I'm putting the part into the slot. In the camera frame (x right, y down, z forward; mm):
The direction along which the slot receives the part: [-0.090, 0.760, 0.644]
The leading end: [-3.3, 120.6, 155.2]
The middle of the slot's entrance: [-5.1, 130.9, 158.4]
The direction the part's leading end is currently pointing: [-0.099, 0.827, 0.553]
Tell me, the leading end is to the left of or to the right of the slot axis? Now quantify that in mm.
0.9 mm right

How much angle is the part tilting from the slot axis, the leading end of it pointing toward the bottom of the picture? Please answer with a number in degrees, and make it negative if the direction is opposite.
7

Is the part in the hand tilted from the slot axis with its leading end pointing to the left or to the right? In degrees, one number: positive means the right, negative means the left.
-1

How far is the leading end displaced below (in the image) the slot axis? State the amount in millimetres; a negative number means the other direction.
-4.2
